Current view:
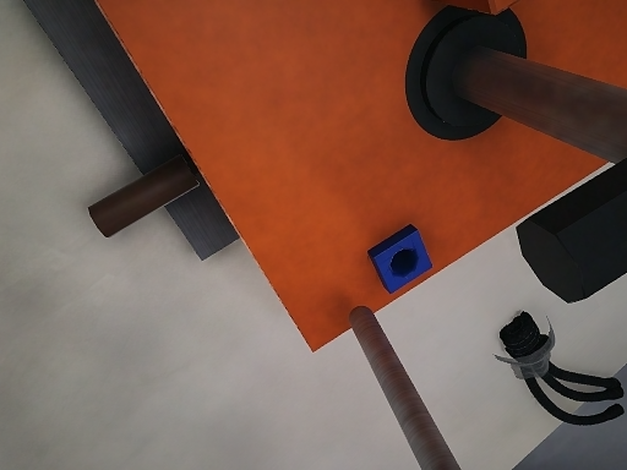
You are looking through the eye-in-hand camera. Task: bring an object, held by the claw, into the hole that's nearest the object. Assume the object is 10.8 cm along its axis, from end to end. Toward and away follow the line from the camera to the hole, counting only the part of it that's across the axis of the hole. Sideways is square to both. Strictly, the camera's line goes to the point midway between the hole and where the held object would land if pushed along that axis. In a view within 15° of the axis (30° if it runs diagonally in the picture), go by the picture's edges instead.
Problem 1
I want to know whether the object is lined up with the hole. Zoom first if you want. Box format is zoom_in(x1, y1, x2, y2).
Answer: zoom_in(250, 200, 440, 390)
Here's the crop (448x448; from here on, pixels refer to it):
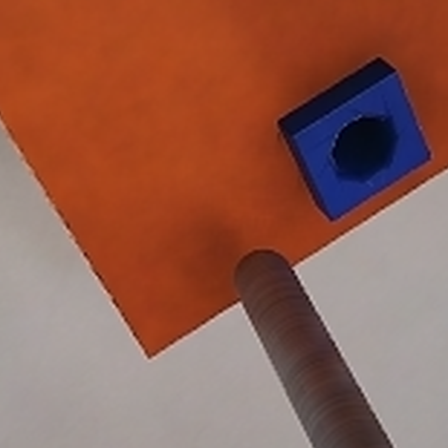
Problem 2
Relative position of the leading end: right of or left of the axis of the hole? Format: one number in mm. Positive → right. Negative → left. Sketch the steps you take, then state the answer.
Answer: Leading end at (254, 262), hole at (364, 148)
Gap along the axis ≈ 5.5 mm
Pushed straight in, it lands at (237, 240)
Its miss has a component of 156.0 px left
Scale that way ≈ 7.33 px/mm
Offset = 156.0 / 7.33 = 21.3 mm
So: -21.3
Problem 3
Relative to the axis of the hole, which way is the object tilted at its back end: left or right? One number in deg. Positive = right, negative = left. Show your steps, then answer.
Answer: Leading end at (254, 262)
30 mm back along its center line: (333, 410)
If it were straight, that would be at (365, 398)
The difference has a component of 31.3 px left
At about 8.63 px/mm, that's 31.3 / 8.63 = 3.6 mm
Its back end leans asin(3.6 / 30) = 7° that way, so its leading end points right
So: -7
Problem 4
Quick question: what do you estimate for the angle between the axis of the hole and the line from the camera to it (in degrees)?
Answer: 42
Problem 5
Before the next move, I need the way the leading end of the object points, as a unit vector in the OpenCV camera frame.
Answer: [-0.24, -0.47, 0.85]
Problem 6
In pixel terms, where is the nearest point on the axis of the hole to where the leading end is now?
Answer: (384, 167)
